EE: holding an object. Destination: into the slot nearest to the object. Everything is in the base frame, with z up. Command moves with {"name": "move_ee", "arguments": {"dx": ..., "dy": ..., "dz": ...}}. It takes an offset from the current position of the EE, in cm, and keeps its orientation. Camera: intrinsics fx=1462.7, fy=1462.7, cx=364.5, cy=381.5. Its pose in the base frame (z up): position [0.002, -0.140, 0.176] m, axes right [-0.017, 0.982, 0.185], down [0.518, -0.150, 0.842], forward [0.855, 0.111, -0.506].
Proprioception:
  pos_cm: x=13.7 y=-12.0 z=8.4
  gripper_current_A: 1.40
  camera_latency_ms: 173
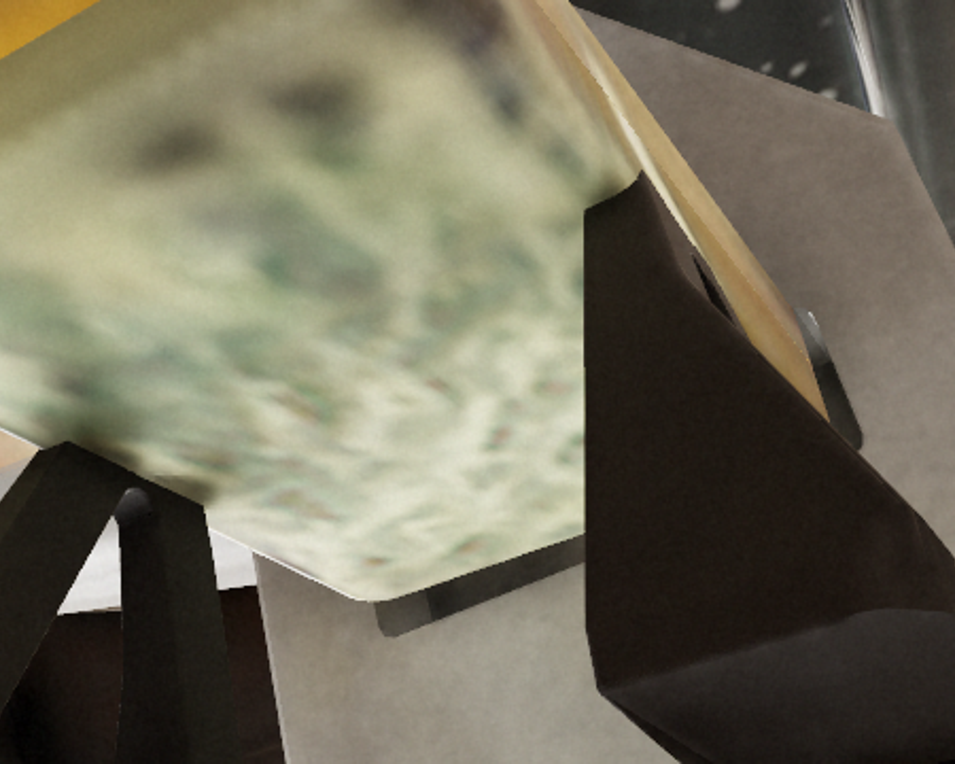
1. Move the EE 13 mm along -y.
{"name": "move_ee", "arguments": {"dx": 0.0, "dy": -1.3, "dz": 0.0}}
